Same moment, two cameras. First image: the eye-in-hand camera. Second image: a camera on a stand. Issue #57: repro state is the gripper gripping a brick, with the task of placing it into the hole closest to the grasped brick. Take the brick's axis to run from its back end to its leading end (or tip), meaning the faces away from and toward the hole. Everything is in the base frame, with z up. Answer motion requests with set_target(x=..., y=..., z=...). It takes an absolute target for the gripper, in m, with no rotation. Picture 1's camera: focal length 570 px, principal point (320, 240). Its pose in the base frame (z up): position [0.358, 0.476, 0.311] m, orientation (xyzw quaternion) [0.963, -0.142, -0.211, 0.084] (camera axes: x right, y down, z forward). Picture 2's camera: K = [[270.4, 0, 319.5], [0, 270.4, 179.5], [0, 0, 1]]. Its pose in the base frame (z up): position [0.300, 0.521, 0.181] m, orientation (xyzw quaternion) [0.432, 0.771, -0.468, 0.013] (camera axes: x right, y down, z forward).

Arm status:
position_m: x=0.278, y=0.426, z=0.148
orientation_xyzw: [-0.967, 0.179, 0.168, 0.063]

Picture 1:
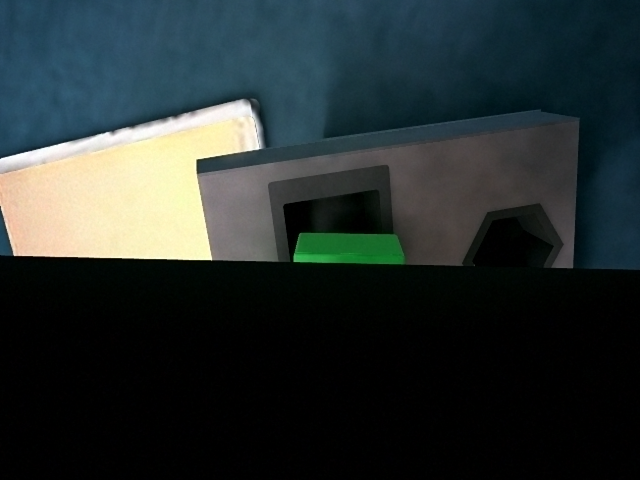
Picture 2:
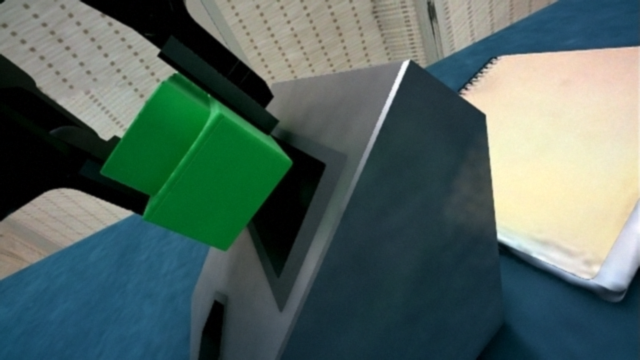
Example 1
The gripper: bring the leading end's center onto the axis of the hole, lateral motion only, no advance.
set_target(x=0.282, y=0.435, z=0.148)

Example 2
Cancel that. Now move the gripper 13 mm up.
set_target(x=0.278, y=0.426, z=0.161)
